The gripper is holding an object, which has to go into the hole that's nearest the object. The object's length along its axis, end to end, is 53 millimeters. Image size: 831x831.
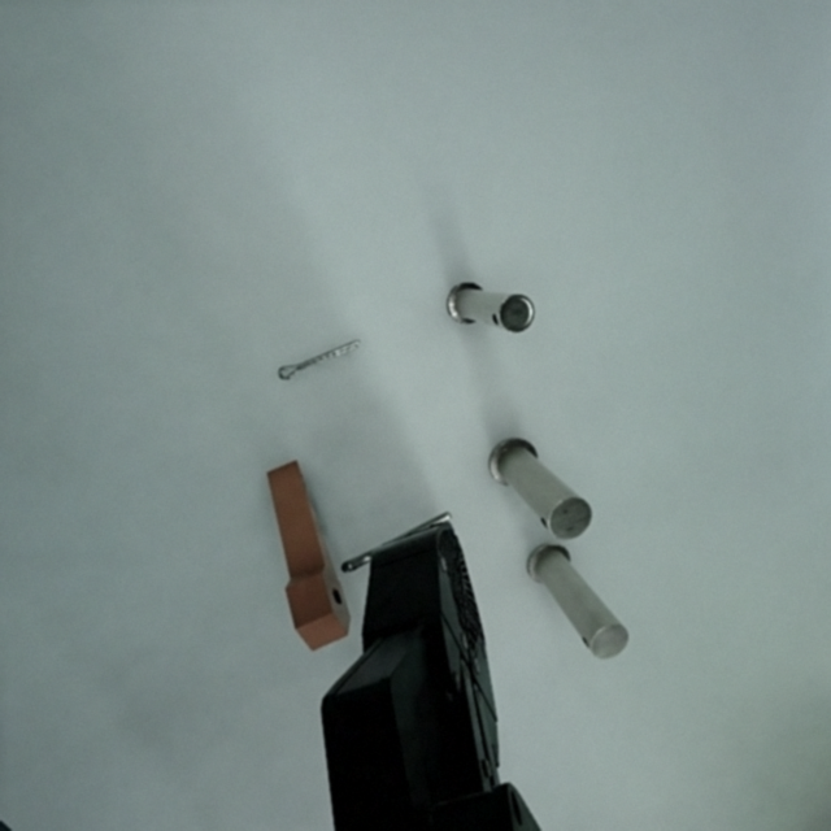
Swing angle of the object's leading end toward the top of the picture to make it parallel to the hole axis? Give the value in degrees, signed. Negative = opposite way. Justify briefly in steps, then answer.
Leading end at (341,570)
50 mm back along its center line: (443,518)
If it were straight, that would be at (446,524)
The difference has a component of 6.4 px toward the top of the picture
At about 2.31 px/mm, that's 6.4 / 2.31 = 2.8 mm
Its tail end leans asin(2.8 / 50) = 3° that way, so its leading end points toward the bottom of the picture
Answer: 3

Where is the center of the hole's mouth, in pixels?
(337,596)

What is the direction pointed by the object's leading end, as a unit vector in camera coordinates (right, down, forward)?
[-0.90, 0.44, -0.07]

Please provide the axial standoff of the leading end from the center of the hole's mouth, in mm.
5.3

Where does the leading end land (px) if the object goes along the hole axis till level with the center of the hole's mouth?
(330,574)
